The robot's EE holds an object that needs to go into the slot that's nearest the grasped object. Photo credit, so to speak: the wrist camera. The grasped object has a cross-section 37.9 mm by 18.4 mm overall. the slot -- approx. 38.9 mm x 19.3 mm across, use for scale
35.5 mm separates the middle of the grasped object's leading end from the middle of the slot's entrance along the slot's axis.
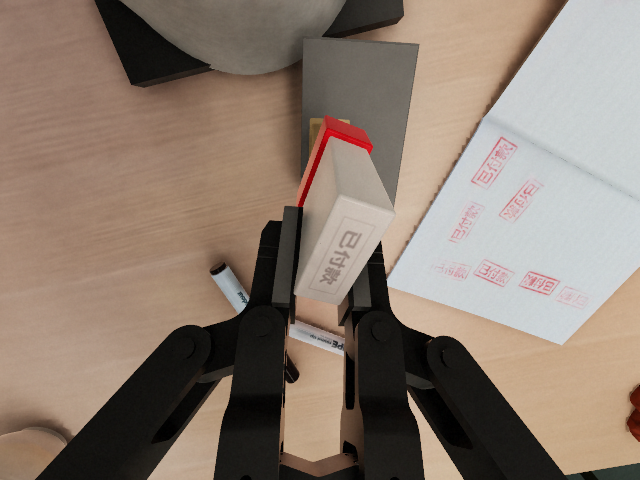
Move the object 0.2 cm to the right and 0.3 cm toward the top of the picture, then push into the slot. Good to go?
No. That move goes the wrong way. Swing the object's rear end 14° toward the top of the picture, pivoting on its leading end. Roll it 17° anticlockwise, as seen from its rear end. Move the object 0.2 cm to the right and 0.3 cm toward the bottom of the picture. Then push it straight in.
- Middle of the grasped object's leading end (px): [328, 163]
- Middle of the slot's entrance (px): [327, 160]
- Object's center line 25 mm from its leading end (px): [331, 188]
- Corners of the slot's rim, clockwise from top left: [312, 123], [347, 125], [341, 194], [310, 193]
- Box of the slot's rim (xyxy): [310, 123, 347, 194]
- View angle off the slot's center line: 8°
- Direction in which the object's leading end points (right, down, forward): [-0.01, -0.60, 0.80]
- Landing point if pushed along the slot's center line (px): [324, 155]
